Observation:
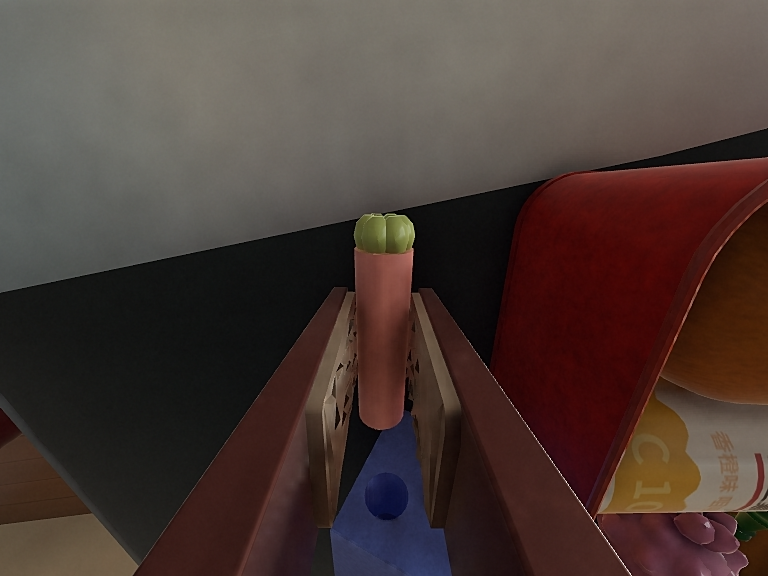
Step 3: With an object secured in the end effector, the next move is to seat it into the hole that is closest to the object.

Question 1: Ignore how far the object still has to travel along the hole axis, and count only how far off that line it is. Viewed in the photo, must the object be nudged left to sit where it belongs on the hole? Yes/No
No
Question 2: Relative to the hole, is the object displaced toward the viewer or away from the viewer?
Away from the viewer
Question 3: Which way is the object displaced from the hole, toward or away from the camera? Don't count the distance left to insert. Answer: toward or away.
away
